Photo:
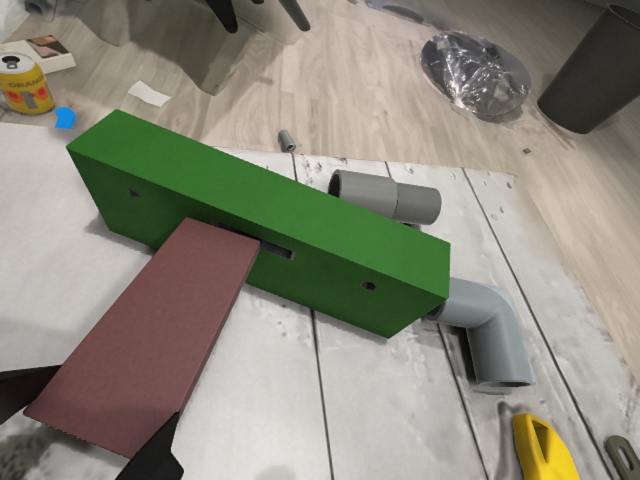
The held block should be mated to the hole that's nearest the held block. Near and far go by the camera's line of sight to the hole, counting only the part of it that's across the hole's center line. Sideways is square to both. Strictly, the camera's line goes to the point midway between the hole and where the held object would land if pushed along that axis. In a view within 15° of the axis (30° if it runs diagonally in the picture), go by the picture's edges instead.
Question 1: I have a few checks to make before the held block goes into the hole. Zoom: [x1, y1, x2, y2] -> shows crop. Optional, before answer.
[30, 110, 400, 480]
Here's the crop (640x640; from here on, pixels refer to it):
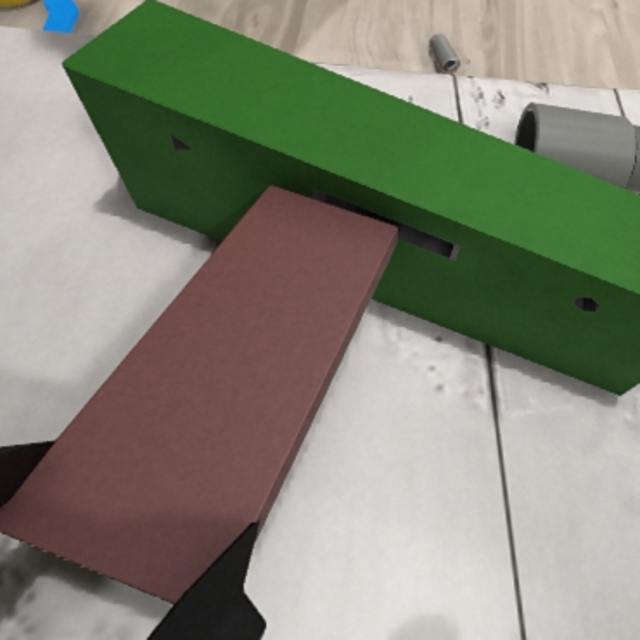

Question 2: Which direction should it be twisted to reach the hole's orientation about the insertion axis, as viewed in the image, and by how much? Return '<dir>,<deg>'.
clockwise,5.2

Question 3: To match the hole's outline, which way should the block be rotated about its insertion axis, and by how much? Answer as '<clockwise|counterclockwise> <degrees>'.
clockwise 5.2

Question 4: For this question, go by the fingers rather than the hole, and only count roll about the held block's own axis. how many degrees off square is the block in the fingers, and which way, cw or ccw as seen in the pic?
5.3° ccw

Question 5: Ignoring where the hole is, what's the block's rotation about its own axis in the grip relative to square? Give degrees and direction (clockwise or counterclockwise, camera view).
5.3° counterclockwise

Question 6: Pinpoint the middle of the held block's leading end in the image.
(335, 212)

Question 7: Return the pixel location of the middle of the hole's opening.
(385, 225)

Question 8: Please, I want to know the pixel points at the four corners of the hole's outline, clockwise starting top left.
(318, 190), (454, 244), (449, 258), (319, 207)

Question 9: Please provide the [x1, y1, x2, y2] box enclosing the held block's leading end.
[270, 182, 399, 242]

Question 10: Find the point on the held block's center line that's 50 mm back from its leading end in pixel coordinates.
(223, 385)

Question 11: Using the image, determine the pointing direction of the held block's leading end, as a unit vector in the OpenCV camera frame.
[0.27, -0.74, 0.62]

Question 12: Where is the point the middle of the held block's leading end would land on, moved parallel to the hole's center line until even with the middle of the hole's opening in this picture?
(338, 207)

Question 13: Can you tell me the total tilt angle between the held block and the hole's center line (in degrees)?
1.5 degrees
